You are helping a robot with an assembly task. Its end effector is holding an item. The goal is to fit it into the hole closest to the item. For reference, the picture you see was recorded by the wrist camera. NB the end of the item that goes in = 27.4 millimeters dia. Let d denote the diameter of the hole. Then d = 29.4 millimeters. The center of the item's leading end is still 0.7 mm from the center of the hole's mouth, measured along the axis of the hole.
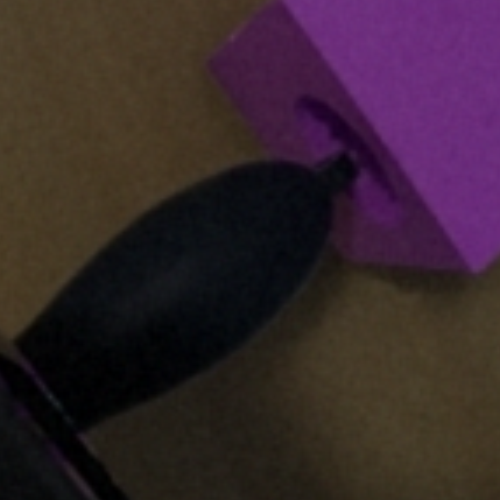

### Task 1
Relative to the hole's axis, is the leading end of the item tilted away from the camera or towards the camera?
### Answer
away
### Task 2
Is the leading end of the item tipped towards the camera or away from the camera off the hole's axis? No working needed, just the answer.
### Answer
away
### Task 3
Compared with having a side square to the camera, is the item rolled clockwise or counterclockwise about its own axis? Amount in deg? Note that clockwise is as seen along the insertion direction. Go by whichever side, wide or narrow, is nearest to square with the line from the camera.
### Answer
8 deg clockwise
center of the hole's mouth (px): (347, 161)
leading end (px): (350, 159)
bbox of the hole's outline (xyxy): [295, 95, 402, 227]
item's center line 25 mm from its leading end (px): (239, 245)
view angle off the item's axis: 70 deg
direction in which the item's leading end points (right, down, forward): [0.80, -0.57, 0.20]
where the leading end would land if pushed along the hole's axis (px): (353, 157)
